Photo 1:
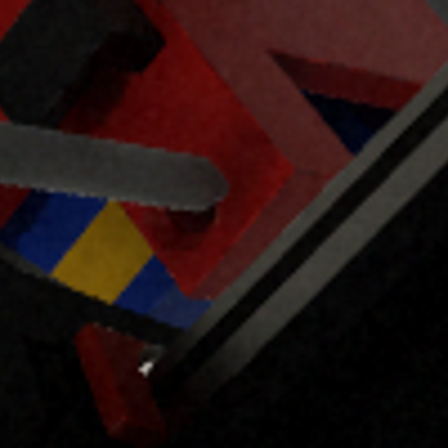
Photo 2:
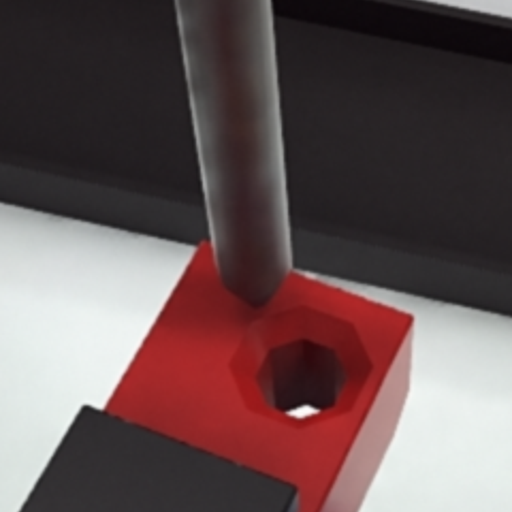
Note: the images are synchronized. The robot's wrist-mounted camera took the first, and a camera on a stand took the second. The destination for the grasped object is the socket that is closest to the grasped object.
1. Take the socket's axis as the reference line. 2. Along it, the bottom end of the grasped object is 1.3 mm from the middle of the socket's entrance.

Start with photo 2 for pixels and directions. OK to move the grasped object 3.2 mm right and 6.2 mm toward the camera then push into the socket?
Yes. It's already straight, so go ahead.
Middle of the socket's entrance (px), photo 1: (180, 200)
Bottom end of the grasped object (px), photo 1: (222, 188)
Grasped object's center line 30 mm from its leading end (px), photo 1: (48, 160)
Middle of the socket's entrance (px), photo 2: (300, 365)
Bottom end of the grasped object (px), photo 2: (257, 299)
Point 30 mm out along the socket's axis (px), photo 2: (288, 139)
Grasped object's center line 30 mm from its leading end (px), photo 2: (229, 54)
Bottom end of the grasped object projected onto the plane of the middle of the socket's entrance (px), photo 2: (258, 307)
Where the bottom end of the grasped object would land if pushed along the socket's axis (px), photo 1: (229, 189)
